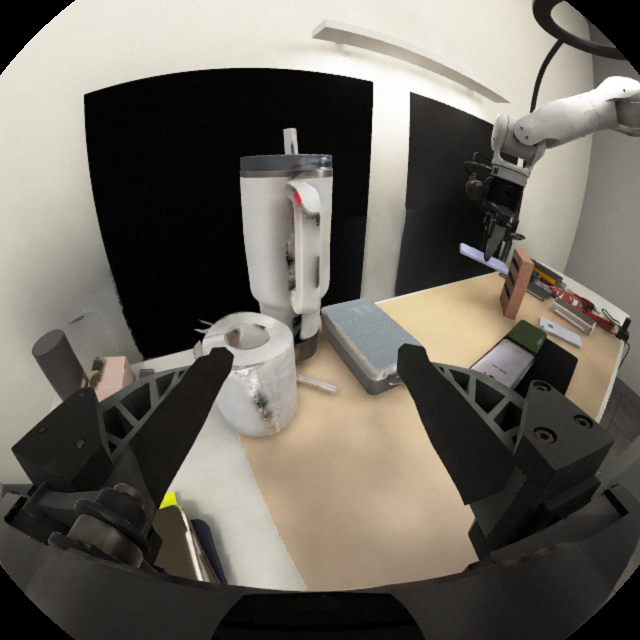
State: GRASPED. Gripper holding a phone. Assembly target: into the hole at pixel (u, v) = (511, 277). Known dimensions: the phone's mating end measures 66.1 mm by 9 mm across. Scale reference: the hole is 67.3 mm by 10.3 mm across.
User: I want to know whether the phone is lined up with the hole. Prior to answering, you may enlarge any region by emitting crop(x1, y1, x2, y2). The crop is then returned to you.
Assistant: crop(420, 210, 520, 310)
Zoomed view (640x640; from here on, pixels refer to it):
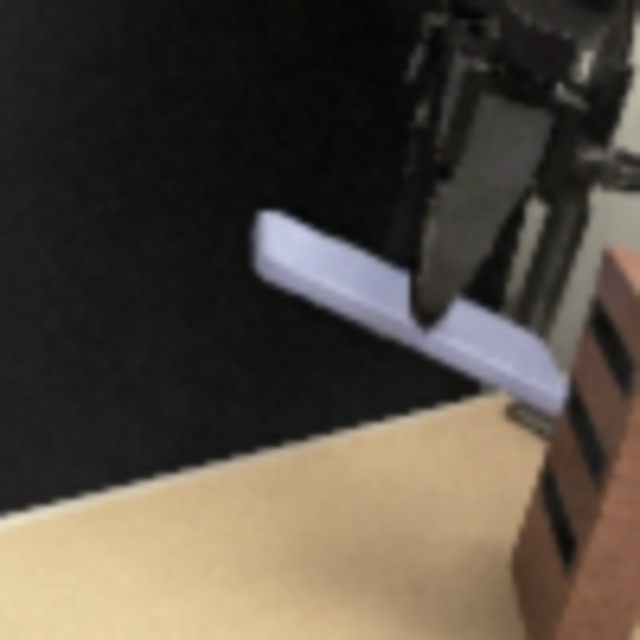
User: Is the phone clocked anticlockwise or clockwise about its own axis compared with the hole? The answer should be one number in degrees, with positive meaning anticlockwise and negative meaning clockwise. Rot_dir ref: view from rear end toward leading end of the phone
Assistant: 1
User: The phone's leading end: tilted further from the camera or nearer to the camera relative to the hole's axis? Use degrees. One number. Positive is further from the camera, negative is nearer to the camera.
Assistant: 3
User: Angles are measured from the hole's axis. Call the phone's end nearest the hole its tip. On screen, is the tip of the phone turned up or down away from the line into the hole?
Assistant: down
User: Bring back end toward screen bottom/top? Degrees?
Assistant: Toward screen bottom, 9°
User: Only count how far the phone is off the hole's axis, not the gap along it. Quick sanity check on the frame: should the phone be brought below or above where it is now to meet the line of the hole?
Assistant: Below
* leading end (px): [553, 379]
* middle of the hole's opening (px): [584, 431]
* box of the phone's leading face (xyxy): [537, 345, 569, 414]
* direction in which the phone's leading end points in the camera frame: [0.88, 0.40, -0.27]
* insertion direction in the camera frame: [0.89, 0.26, -0.37]
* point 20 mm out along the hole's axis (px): [531, 415]
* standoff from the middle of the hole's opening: 14.9 mm
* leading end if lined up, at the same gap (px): [545, 419]
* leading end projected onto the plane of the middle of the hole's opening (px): [592, 390]
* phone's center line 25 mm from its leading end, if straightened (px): [486, 359]
